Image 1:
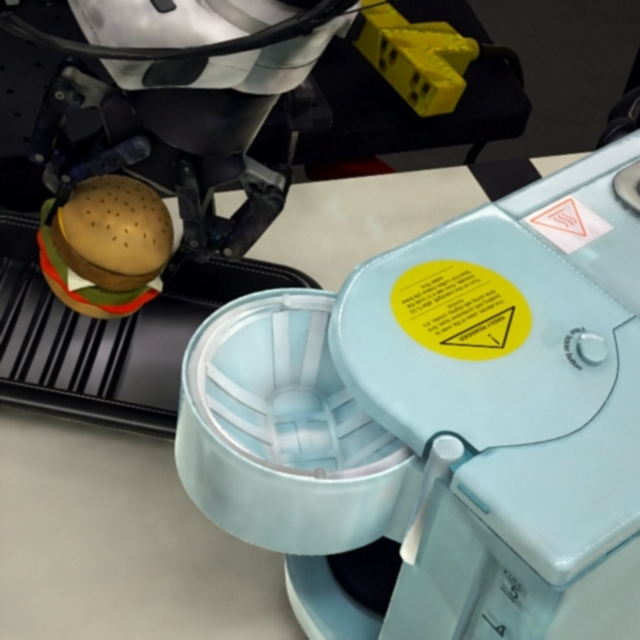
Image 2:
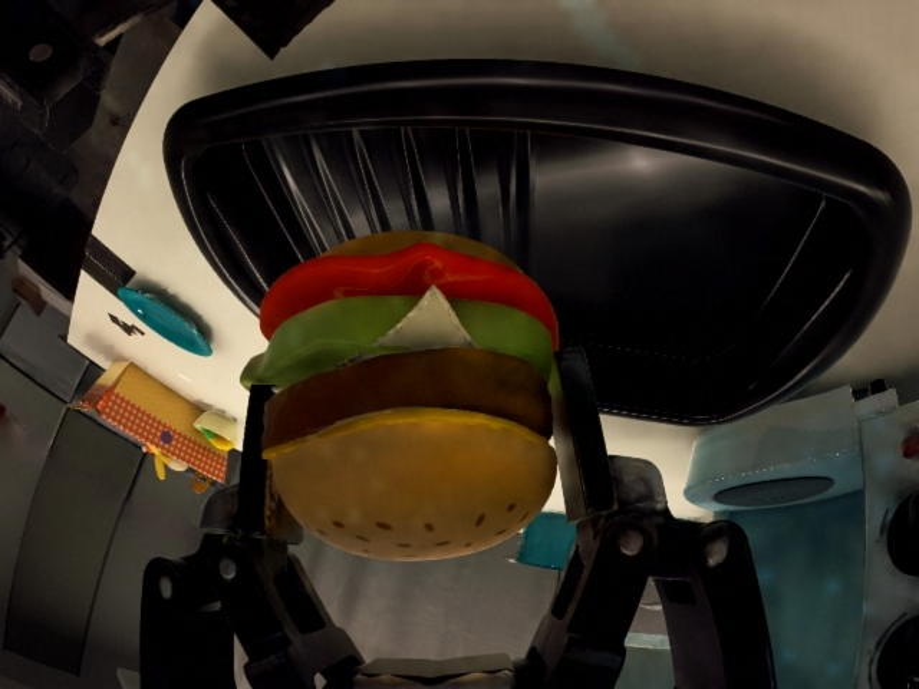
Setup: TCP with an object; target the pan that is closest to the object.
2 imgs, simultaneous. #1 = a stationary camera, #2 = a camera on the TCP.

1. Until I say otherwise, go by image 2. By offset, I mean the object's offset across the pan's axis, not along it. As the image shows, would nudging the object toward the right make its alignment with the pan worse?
No
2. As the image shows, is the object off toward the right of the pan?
No
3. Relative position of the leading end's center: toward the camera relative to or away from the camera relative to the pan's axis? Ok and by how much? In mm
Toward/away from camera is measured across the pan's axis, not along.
9 mm toward
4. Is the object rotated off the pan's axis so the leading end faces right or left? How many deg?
18.4 deg left
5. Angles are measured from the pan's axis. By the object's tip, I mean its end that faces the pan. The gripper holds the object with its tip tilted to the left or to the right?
The tip is tilted to the left.
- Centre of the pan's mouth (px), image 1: x=121, y=318
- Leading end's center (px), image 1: x=93, y=272
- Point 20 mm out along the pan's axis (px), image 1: x=123, y=294
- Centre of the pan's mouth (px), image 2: x=500, y=305
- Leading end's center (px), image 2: x=412, y=315
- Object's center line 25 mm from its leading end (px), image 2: x=414, y=399
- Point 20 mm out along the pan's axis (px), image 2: x=488, y=358
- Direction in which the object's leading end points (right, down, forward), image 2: [-0.08, -0.88, 0.47]
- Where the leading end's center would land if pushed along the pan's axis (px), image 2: x=430, y=267
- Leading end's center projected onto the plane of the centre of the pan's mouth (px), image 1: x=92, y=294
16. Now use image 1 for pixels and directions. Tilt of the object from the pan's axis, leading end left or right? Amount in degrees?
16.6 deg left
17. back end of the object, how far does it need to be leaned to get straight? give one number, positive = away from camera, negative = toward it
+8.1°
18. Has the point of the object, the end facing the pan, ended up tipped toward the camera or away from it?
Away from it
